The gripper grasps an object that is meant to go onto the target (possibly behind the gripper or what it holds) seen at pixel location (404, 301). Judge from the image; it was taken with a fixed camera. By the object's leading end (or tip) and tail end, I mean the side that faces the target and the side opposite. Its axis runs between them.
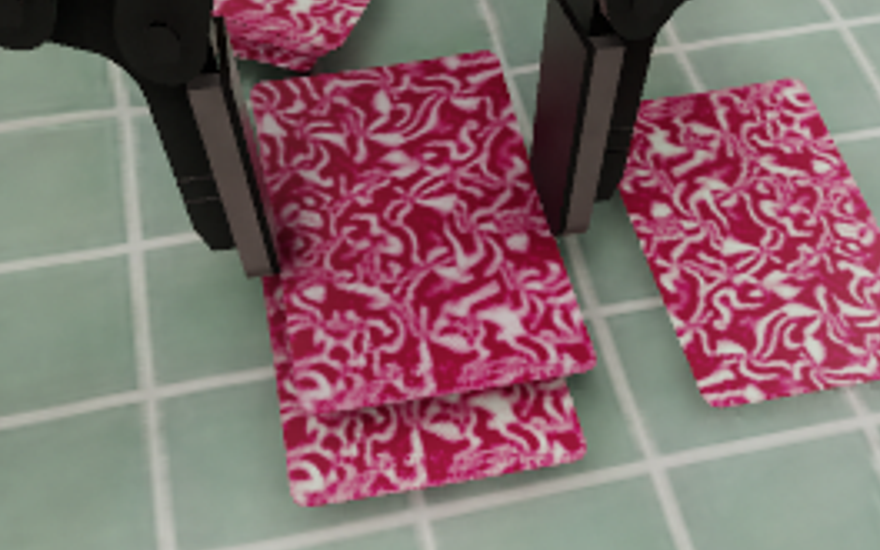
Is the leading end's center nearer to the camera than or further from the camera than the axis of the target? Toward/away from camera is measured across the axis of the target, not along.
Further

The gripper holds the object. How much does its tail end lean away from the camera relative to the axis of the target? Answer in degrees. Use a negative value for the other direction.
0

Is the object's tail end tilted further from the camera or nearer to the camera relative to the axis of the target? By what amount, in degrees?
0 deg
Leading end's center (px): (411, 223)
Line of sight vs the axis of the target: 38 deg
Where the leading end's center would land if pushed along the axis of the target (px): (412, 244)
